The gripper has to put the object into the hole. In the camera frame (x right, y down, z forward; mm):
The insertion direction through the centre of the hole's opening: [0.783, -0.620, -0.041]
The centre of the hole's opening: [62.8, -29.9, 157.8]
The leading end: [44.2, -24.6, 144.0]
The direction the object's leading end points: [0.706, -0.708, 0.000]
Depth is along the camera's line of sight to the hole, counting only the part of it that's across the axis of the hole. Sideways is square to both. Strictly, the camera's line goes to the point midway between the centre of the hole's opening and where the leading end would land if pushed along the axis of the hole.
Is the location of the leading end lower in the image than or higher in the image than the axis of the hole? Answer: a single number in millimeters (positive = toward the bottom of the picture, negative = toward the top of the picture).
-6

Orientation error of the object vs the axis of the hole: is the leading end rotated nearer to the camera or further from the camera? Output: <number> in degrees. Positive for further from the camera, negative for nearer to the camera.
1.8

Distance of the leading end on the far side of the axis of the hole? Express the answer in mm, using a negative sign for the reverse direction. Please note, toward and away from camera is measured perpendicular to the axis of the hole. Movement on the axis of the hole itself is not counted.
-15

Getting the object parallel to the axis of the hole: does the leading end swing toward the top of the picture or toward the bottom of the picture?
Down
